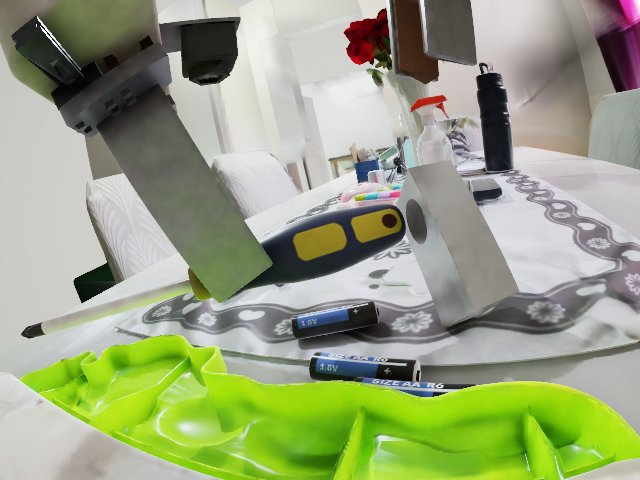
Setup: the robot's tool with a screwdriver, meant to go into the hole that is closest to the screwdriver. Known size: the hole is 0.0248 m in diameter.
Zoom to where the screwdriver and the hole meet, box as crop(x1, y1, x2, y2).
crop(210, 110, 450, 350)
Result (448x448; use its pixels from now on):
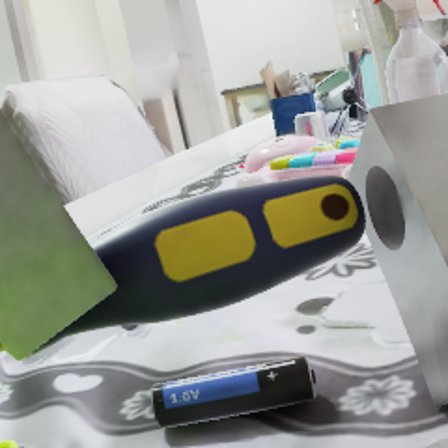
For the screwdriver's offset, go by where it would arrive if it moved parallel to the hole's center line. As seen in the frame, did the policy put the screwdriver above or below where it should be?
Above
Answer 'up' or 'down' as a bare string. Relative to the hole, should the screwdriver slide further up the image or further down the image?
down
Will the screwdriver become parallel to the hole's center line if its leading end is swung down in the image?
Yes
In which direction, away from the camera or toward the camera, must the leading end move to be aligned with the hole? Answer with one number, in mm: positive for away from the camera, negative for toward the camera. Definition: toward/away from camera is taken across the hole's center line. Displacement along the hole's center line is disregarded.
-5
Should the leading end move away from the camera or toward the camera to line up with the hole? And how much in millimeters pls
Toward, 5 mm
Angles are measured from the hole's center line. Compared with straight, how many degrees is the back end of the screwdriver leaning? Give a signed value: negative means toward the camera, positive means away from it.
-13°
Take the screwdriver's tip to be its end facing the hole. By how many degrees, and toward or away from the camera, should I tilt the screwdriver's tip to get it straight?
13 degrees, toward the camera.
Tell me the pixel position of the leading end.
[348, 209]
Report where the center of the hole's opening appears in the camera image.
[384, 208]
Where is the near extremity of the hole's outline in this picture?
[402, 204]
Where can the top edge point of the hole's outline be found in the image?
[373, 166]
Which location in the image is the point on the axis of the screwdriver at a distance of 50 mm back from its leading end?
[188, 258]
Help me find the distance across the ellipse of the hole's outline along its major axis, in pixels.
87 px
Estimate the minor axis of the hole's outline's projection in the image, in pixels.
34 px
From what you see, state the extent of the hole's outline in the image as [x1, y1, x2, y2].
[365, 165, 405, 250]
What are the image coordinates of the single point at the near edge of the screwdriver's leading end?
[367, 203]
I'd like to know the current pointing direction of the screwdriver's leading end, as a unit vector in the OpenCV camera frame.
[0.91, -0.27, 0.32]
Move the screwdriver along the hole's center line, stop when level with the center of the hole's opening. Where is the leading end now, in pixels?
[376, 201]
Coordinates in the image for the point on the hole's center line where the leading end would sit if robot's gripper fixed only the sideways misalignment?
[355, 215]
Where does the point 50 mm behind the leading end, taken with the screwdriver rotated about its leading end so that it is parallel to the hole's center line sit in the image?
[179, 252]
